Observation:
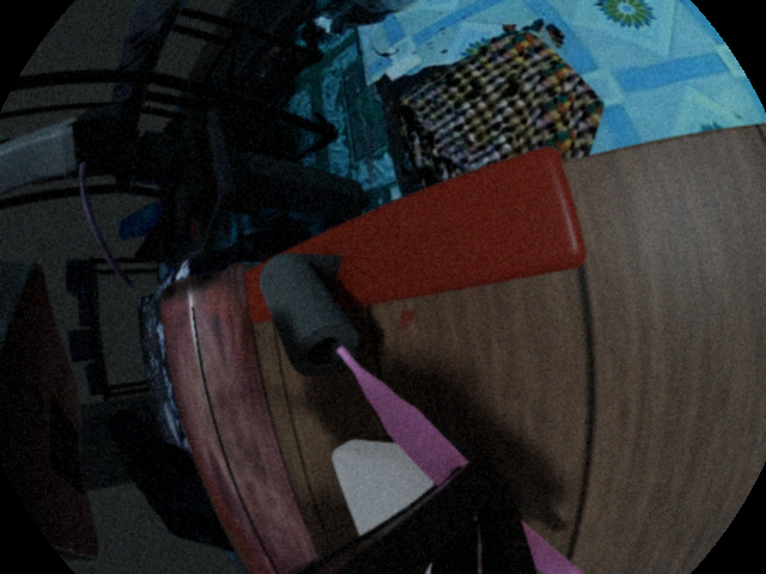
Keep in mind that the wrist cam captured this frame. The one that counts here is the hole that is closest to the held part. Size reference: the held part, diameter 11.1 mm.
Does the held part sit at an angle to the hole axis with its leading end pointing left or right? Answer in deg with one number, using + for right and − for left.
-7
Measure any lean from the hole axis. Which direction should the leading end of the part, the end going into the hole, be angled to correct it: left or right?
right
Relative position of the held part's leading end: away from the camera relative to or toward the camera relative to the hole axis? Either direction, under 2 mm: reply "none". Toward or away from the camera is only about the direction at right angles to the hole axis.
toward
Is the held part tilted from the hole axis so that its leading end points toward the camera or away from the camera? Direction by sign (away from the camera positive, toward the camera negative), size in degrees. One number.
-13
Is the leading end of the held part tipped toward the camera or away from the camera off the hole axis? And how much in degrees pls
13° toward
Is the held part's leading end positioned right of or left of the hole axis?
right
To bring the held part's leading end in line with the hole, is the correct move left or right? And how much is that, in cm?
0.45 cm left
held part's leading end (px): [340, 349]
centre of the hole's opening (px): [326, 352]
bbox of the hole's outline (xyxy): [308, 337, 343, 365]
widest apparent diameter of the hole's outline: 38 px
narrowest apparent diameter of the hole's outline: 24 px
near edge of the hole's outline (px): [319, 341]
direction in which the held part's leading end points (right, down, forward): [-0.64, -0.63, 0.44]
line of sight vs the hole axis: 52°
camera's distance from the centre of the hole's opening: 9.8 cm
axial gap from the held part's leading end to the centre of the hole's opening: 0.43 cm
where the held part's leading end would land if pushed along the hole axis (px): [334, 340]
